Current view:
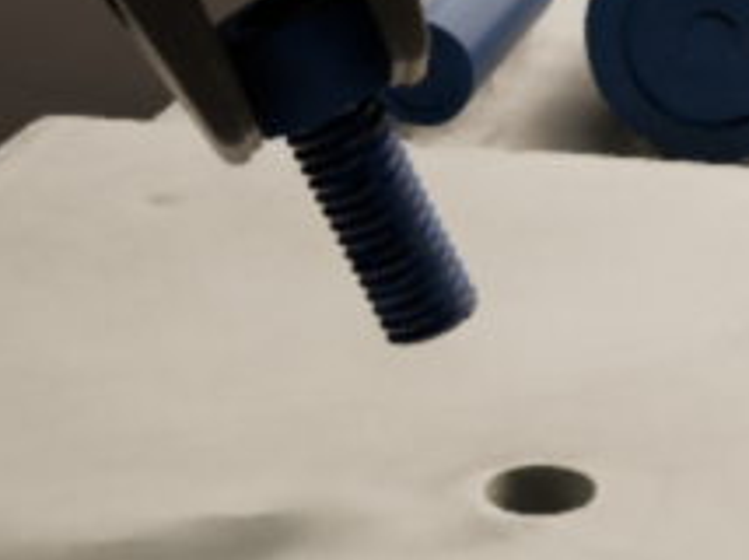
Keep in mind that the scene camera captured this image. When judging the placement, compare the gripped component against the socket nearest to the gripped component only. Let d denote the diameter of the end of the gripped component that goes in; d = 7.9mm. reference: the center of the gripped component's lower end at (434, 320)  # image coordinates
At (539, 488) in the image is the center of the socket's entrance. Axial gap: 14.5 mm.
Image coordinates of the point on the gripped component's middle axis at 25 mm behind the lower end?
(293, 40)
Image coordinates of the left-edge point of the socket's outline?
(483, 489)
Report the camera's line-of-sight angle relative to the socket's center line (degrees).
64 degrees
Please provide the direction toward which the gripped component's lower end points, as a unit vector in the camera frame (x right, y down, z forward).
[0.37, 0.86, 0.36]
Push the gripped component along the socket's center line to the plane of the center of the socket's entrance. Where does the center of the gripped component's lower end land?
(435, 488)
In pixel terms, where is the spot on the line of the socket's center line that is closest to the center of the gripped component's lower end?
(540, 321)
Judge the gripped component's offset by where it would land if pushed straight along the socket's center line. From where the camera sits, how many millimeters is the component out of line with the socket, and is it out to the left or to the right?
8.2 mm, to the left
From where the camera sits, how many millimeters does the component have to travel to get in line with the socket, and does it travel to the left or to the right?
8.2 mm, to the right
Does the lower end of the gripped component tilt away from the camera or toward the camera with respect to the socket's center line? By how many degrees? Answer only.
Away, 1 degree
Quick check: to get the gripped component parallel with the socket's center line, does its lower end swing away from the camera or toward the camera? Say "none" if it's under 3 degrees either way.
none
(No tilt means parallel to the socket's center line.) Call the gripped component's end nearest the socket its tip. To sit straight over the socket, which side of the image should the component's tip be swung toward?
Left
